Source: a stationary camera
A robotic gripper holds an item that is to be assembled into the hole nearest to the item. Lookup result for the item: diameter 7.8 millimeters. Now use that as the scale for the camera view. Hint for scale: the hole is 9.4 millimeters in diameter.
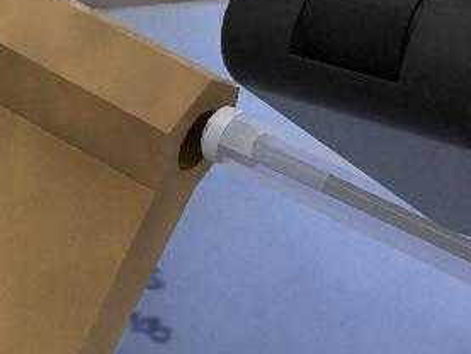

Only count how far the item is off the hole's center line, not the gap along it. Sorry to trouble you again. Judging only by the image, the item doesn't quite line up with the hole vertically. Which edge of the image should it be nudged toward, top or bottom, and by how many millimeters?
Bottom, 2.2 mm

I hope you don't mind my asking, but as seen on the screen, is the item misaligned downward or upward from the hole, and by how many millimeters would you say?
Upward, 2.2 mm

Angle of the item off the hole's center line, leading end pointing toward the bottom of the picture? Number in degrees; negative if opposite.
3

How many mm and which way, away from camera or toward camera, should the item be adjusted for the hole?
3.1 mm away from the camera.

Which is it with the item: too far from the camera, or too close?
Too close to the camera, 3.1 mm.

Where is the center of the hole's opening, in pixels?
(198,140)

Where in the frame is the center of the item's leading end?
(213,130)

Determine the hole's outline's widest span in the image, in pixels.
69

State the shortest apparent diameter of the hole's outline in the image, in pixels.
27

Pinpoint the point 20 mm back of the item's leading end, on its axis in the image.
(340,189)

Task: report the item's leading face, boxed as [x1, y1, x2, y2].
[197, 104, 230, 156]

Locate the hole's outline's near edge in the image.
(185,133)

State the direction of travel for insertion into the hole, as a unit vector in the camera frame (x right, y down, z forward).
[-0.76, -0.43, 0.49]

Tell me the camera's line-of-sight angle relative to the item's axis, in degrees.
67

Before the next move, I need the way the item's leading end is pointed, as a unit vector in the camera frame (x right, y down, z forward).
[-0.78, -0.39, 0.50]

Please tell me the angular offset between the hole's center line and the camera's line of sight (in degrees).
66

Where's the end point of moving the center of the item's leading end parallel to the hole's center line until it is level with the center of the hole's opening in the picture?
(198,121)

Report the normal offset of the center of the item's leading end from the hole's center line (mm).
3.8
